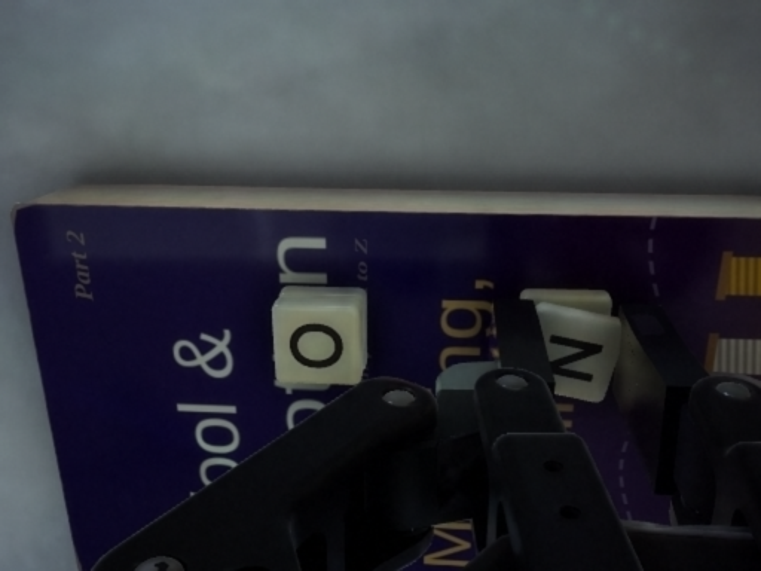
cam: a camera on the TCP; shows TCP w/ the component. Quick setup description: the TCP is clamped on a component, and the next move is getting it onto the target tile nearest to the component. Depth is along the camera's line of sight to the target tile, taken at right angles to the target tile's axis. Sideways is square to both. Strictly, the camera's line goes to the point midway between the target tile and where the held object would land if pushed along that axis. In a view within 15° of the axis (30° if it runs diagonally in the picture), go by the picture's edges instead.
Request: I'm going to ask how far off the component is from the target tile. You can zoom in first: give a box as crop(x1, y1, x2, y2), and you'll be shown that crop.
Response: crop(510, 210, 720, 420)
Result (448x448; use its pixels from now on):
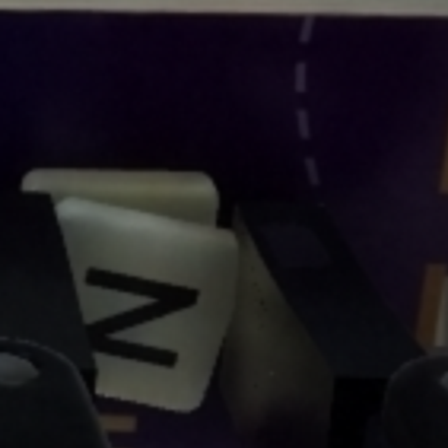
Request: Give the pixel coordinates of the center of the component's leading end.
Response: [126, 297]
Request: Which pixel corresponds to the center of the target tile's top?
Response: [116, 272]
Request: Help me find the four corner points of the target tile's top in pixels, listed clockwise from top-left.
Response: [25, 183], [223, 186], [204, 359], [14, 355]
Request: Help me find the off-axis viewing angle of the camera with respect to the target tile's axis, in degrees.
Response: 27.0 deg
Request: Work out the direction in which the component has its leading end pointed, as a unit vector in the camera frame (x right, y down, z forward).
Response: [0.09, -0.38, 0.92]
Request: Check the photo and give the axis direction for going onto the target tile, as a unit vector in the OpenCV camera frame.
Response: [0.07, -0.37, 0.93]
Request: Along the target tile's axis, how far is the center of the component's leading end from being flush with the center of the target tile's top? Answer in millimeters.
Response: 1.0 mm
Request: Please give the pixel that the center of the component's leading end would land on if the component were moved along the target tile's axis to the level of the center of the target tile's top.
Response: [124, 292]
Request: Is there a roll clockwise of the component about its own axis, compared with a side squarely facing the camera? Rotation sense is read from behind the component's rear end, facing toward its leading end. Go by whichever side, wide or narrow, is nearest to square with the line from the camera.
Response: Yes
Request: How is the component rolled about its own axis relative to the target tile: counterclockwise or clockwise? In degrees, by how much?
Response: Clockwise, 11.4 deg
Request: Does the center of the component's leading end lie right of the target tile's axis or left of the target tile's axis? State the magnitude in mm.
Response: Right, 0.1 mm
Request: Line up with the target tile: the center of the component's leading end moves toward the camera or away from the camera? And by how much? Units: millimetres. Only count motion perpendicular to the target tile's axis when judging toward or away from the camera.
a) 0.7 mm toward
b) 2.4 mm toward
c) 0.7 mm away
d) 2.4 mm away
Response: b
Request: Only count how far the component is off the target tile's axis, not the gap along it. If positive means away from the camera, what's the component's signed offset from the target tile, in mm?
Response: +2.4 mm
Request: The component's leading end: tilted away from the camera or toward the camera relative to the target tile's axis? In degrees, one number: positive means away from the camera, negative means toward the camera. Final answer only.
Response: -0.2
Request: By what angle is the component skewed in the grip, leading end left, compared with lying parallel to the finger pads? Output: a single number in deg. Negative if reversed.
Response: -0.4
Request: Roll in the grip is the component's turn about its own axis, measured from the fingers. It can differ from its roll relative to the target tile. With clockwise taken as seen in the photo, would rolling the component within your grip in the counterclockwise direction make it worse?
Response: No
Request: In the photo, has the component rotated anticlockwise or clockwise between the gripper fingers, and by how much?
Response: It has rotated 10.5° clockwise between the fingers.
